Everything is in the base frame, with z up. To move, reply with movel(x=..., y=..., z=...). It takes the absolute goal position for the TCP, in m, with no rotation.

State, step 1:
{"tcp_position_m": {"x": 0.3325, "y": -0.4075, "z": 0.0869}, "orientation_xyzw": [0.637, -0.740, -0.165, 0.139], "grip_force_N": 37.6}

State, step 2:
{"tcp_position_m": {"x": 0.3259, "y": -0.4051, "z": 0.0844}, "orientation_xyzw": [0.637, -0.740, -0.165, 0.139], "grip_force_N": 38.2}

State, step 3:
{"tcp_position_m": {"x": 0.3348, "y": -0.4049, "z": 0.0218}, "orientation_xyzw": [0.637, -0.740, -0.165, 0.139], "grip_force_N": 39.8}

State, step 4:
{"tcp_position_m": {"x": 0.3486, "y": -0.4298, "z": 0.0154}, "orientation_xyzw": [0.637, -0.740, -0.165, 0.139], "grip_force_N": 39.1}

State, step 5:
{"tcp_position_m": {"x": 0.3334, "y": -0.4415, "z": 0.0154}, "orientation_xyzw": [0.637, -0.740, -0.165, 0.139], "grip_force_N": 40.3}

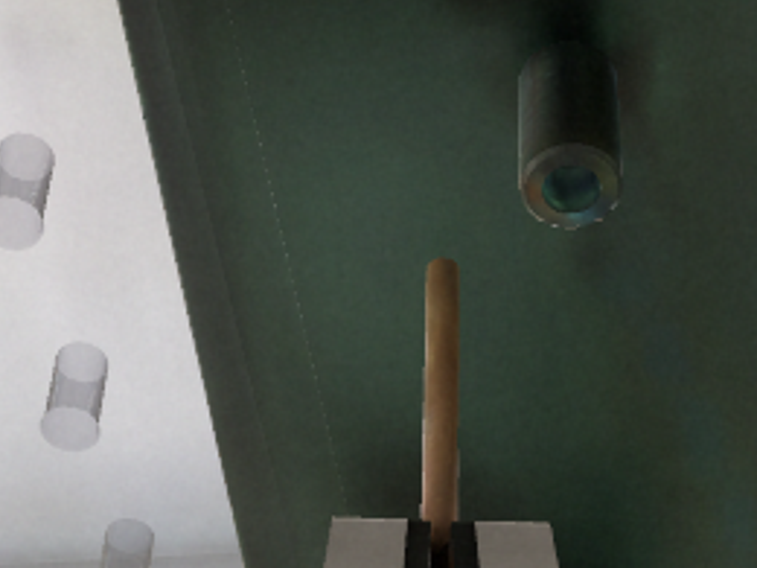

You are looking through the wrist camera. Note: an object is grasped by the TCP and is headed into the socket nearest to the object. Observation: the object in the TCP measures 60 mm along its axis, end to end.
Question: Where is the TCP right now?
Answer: {"x": 0.3334, "y": -0.4415, "z": 0.0154}
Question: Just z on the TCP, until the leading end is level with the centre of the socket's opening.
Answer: movel(x=0.3334, y=-0.4415, z=0.0078)
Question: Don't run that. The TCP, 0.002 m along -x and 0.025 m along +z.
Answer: movel(x=0.3314, y=-0.4415, z=0.0404)
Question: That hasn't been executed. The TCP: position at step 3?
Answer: {"x": 0.3348, "y": -0.4049, "z": 0.0218}
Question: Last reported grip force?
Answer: 40.3 N
